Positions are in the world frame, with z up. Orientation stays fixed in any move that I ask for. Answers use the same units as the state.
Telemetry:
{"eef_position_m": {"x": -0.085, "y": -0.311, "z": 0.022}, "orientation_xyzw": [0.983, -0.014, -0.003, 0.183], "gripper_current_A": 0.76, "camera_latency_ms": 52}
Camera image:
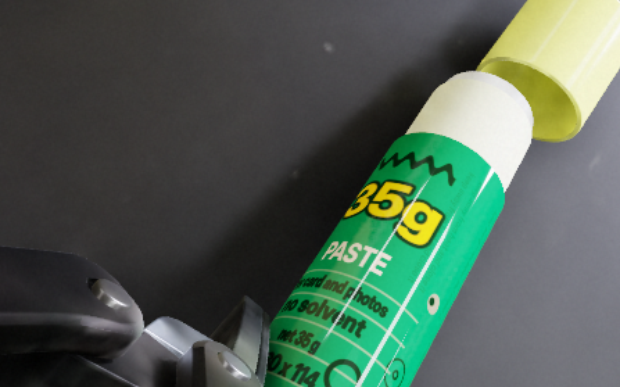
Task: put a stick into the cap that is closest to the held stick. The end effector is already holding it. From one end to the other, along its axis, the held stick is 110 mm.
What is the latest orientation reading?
[0.983, -0.014, -0.003, 0.183]
